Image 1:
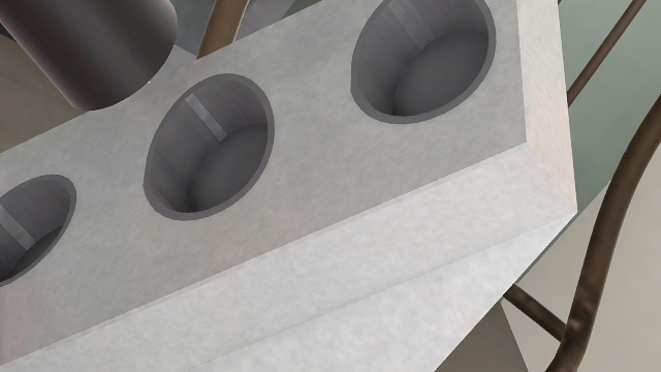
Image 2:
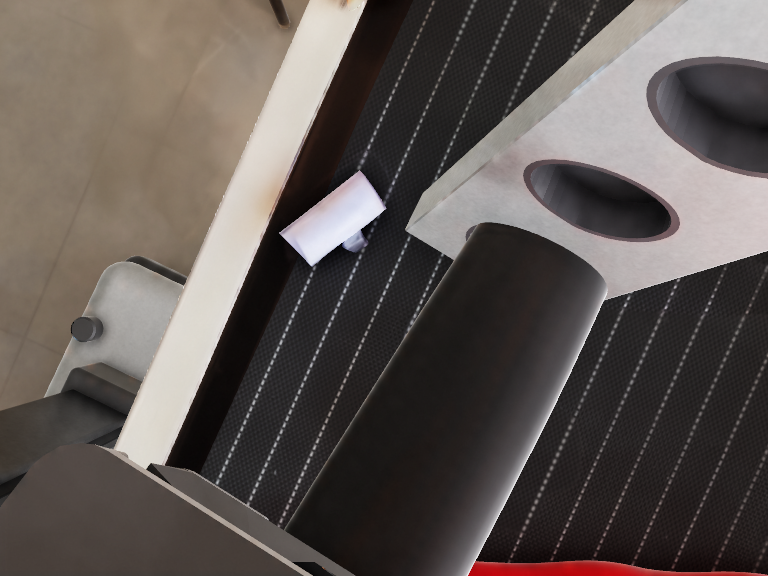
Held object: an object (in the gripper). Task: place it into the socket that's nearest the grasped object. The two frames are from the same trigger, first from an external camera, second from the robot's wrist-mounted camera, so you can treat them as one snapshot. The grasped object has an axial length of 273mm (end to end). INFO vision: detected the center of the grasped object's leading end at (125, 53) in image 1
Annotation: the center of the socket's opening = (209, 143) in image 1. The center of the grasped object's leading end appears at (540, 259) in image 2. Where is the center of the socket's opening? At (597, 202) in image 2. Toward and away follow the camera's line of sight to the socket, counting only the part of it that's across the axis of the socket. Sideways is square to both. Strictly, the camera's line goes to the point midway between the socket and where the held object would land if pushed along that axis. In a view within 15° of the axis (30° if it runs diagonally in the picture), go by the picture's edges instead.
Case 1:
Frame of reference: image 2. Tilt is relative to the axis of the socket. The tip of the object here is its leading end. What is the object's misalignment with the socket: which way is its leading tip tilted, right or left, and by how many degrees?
Right, 7 degrees

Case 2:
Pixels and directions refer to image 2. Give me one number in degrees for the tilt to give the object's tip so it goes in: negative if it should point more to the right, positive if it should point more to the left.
+7°

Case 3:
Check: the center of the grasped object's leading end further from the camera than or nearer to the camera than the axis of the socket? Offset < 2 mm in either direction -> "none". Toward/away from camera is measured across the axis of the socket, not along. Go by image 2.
none

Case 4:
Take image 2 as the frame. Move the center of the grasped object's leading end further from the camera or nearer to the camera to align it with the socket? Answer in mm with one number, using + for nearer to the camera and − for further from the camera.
1.4
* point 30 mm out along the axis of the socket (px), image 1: (131, 53)
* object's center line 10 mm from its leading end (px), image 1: (97, 20)
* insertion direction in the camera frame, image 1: [0.52, 0.64, 0.57]
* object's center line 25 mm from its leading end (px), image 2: (504, 325)
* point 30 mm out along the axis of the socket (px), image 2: (569, 280)
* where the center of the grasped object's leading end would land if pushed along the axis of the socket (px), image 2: (565, 195)
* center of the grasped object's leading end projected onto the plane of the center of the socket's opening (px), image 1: (190, 129)
